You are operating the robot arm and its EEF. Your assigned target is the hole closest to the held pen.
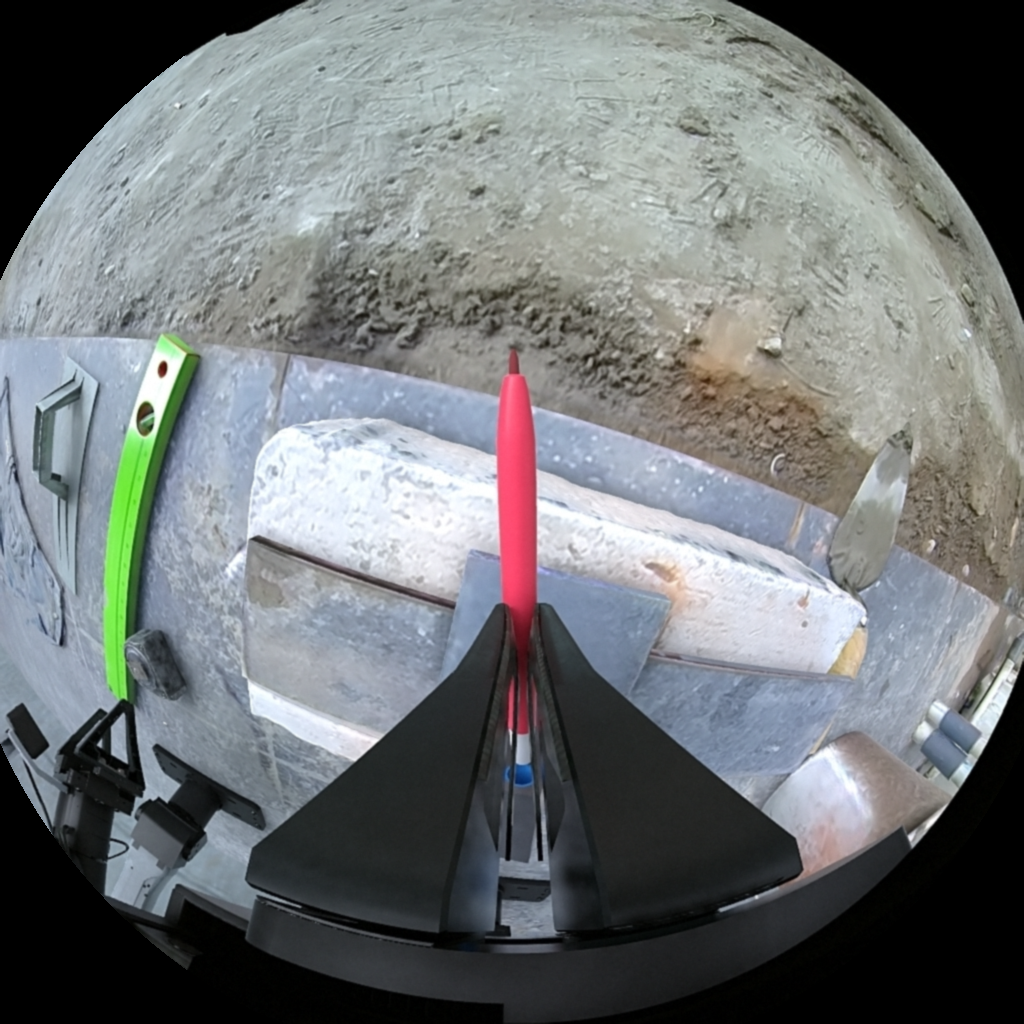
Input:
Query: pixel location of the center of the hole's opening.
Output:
[521, 774]

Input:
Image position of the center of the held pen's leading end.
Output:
[522, 757]

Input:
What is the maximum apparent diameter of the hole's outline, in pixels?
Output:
28 px

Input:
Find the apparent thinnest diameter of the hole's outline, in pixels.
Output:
20 px

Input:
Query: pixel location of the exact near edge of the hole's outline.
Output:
[520, 784]

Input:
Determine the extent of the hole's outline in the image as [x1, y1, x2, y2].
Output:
[507, 764, 534, 784]

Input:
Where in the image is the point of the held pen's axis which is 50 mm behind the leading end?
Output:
[521, 659]

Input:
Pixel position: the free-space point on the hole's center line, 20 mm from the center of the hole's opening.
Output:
[524, 737]

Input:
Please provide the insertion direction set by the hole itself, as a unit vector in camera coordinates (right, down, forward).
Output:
[-0.05, 0.98, 0.20]

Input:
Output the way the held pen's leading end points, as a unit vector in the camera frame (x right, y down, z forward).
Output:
[0.03, 0.94, 0.33]

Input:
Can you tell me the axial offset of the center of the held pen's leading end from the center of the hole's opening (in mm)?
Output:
3.2 mm

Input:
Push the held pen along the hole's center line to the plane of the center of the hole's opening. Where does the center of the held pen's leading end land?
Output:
[522, 763]

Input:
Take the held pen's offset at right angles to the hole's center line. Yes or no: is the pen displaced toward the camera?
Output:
No

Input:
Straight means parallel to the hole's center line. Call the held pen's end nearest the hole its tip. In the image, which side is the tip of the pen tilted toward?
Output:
Right

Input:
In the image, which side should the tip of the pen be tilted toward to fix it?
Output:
Left

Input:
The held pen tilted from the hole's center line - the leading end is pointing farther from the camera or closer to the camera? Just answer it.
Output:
Farther

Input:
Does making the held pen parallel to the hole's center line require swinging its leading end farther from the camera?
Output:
No

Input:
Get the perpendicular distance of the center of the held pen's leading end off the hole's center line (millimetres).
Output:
5.8 mm
